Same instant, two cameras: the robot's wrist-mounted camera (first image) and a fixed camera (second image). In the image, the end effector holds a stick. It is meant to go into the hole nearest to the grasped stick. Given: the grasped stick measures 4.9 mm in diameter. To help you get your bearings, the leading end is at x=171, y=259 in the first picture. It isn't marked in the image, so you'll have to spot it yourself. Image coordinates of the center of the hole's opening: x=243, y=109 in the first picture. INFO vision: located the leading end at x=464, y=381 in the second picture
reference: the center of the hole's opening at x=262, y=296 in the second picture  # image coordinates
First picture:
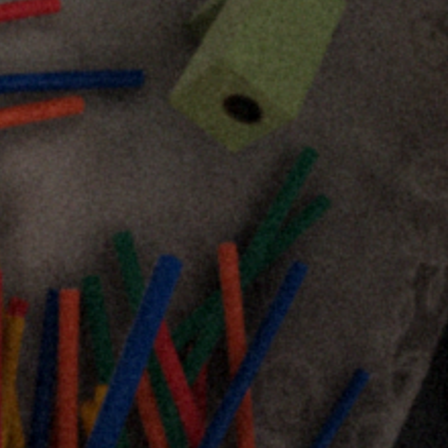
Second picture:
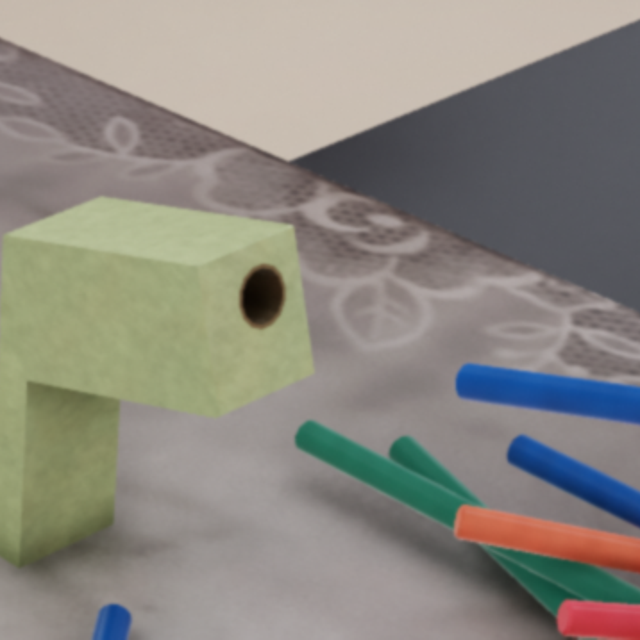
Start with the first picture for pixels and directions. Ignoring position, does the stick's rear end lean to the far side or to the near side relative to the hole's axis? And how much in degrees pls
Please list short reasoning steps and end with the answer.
If it were straight, the stick would be seen about 65° from end-on
It's seen about 68° from end-on
Its rear end leans 68 - 65 = 3° to the far side, so its leading end points to the near side
=> Far side, 3°

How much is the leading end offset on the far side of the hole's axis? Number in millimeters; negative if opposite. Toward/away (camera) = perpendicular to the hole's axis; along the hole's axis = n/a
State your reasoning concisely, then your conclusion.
The first picture: leading end at x=171, y=259, hole at x=243, y=109
The second picture: leading end at x=464, y=381, hole at x=262, y=296
Let g be the gap along the axis, d the offset away from the first picture's camera, and s the offset to the right in the first picture
s ≈ 0.3 mm
In the first picture it looks 30.6 mm out along the axis: 0.79 g + 0.62 d = 30.6
In the second picture it looks 6.5 mm across the axis (down is positive): 0.71 d - 0.7 s = 6.5
Solving: g = 31.3 mm, d = 9.5 mm
=> 9.5

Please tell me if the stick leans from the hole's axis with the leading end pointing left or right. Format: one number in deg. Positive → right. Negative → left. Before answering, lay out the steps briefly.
Leading end at x=171, y=259
30 mm back along its center line: x=114, y=409
If it were straight, that would be at x=102, y=402
The difference has a component of 13.9 px right
At about 5.78 px/mm, that's 13.9 / 5.78 = 2.4 mm
Its rear end leans asin(2.4 / 30) = 5° that way, so its leading end points left
=> -5

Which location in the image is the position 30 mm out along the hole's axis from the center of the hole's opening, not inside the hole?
x=182, y=231

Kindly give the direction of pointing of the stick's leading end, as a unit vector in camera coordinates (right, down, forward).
[0.32, -0.89, 0.31]

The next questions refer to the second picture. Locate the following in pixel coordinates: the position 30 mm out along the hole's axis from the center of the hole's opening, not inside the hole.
x=428, y=324

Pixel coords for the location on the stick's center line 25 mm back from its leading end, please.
x=624, y=403

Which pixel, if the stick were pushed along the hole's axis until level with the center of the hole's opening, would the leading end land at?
x=290, y=350

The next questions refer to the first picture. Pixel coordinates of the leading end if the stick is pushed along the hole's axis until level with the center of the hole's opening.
x=231, y=135
